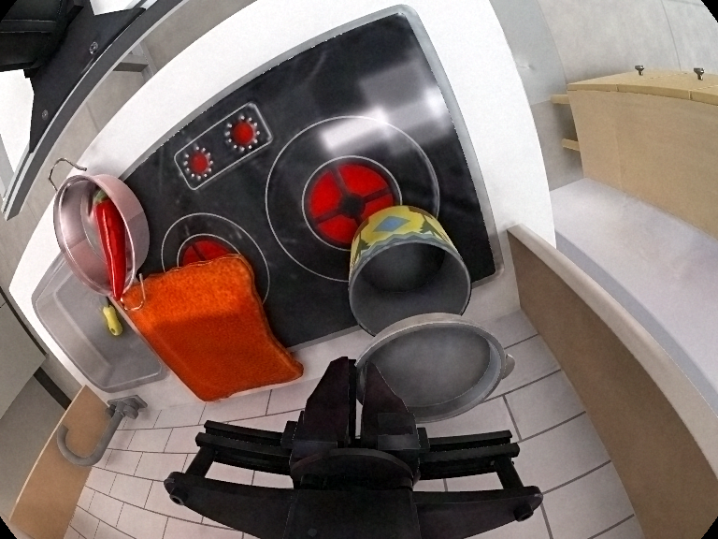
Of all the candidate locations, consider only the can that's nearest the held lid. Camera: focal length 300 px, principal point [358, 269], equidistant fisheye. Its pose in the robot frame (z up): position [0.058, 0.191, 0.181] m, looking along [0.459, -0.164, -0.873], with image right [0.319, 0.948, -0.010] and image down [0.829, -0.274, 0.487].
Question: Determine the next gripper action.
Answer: Shift the held lid 12.3 mm toward the camera. Then guide it straight in.
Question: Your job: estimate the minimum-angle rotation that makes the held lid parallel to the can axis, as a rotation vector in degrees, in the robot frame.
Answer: [-1, 1, 0]
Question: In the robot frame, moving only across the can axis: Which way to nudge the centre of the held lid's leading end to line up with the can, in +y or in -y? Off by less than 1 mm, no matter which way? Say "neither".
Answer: neither
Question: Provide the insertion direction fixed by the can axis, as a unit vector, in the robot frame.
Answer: [0.00, 0.00, -1.00]
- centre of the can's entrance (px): [411, 297]
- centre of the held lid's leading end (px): [427, 365]
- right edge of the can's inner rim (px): [467, 282]
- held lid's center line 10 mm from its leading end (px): [430, 383]
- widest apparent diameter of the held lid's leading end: 133 px
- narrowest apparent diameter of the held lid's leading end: 89 px
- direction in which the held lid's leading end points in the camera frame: [0.03, -0.49, 0.87]
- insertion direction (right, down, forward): [0.01, -0.49, 0.87]
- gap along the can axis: 35.1 mm
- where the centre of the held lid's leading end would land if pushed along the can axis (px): [416, 315]
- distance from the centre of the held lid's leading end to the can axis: 12.3 mm
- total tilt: 1.4°
